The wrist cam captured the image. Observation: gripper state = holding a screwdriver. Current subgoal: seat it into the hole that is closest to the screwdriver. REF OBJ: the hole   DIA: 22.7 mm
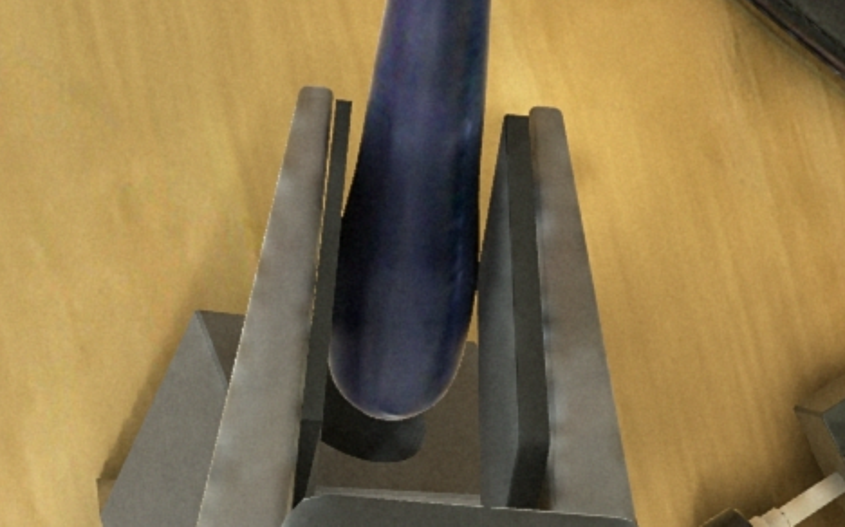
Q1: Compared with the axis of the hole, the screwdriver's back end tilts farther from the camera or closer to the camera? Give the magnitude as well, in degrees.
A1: 8° closer

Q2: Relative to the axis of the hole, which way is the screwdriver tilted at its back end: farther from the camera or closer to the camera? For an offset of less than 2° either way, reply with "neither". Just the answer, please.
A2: Closer

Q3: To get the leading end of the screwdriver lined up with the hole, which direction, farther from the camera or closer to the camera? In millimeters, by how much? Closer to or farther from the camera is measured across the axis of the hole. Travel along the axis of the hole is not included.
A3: 13 mm farther

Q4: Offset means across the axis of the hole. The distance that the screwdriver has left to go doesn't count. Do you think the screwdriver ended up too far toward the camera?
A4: Yes

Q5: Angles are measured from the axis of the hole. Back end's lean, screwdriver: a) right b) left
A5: b
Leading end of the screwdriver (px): (388, 398)
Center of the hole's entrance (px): (353, 405)
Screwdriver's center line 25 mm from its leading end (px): (405, 236)
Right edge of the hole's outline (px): (424, 443)
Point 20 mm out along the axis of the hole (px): (411, 293)
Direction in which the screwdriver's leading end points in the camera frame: [-0.10, 0.92, 0.37]
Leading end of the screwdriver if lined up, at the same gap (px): (387, 338)
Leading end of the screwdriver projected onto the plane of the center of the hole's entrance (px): (352, 468)
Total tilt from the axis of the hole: 19°
